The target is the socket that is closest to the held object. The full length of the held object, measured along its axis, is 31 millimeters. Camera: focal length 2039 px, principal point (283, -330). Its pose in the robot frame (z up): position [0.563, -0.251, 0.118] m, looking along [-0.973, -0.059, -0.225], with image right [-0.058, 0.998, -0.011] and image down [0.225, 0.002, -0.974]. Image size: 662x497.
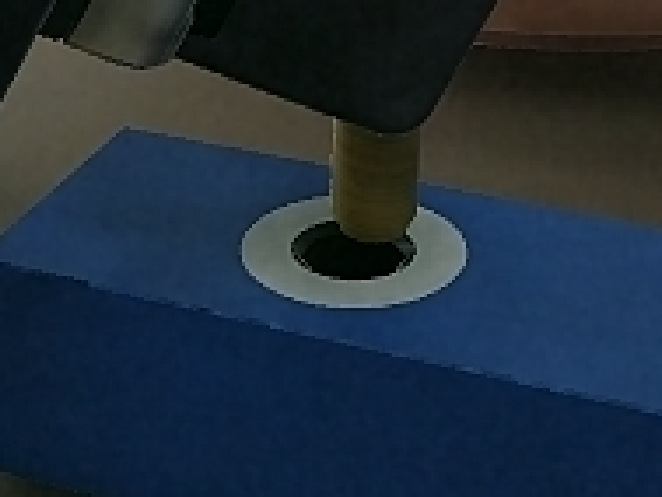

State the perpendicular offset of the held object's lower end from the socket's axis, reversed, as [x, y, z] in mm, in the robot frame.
[0.4, -1.7, 0.0]

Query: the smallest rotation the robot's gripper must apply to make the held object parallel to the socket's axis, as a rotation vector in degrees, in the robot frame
[2, -4, 0]

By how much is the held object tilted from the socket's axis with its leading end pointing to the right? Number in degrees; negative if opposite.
-2

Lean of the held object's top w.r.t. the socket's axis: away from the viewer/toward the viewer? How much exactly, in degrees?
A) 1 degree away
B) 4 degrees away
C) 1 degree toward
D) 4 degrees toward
D

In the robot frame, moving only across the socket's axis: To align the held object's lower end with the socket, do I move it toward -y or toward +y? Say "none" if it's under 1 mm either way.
-y
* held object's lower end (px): (372, 226)
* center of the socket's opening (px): (353, 248)
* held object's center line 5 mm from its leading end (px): (374, 178)
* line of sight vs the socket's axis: 61 degrees
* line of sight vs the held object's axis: 58 degrees
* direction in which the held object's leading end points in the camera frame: [-0.03, 0.96, 0.29]
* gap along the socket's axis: 0.20 cm
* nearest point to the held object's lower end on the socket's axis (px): (353, 228)
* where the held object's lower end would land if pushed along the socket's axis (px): (372, 246)
